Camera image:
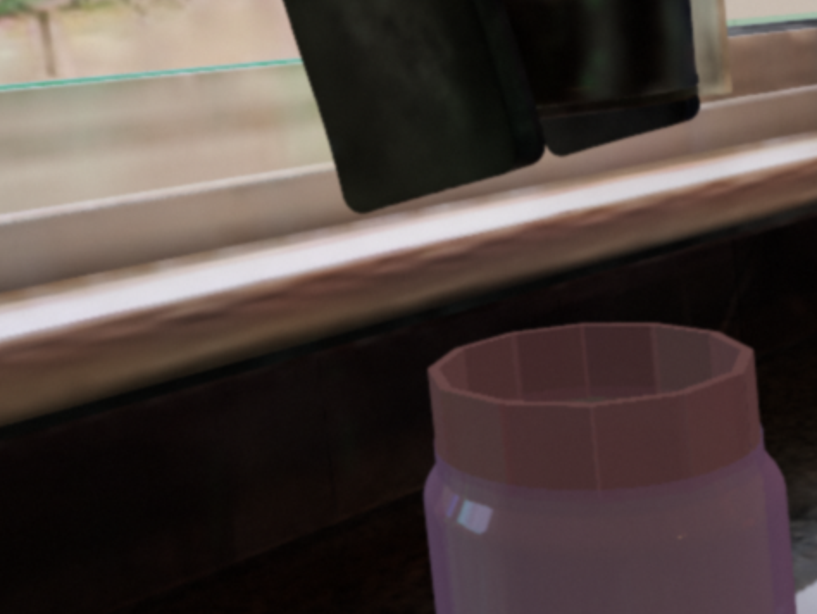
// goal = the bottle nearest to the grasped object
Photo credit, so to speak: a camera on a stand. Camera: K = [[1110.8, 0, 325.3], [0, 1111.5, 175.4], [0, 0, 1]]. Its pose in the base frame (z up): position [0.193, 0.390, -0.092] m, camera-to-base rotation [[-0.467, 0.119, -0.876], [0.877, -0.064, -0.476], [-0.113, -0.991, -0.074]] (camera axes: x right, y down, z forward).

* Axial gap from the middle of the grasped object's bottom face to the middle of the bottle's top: 30.6 mm
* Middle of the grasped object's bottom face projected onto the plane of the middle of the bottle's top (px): (533, 356)
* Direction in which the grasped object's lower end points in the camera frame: [0.11, 0.99, 0.08]
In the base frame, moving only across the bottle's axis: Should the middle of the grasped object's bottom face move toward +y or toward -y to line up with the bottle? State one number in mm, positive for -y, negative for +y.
-6.8
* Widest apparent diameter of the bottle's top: 323 px
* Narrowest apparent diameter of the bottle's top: 82 px
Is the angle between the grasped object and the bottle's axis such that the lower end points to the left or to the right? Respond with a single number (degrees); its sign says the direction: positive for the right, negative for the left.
0
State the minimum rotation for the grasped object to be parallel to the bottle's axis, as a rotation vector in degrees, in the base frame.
[0, 0, 0]
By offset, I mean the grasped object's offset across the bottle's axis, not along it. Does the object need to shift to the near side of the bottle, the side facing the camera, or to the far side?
near
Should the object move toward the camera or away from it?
toward
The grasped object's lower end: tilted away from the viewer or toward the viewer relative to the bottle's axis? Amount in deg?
0°
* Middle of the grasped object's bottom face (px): (509, 114)
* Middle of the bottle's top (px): (584, 359)
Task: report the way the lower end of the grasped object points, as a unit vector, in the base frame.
[0.00, -0.01, -1.00]
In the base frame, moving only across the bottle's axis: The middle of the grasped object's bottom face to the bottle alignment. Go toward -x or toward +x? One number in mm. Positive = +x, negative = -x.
1.0
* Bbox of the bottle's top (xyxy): [430, 322, 752, 406]
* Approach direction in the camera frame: [0.11, 0.99, 0.07]
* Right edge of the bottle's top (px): (750, 348)
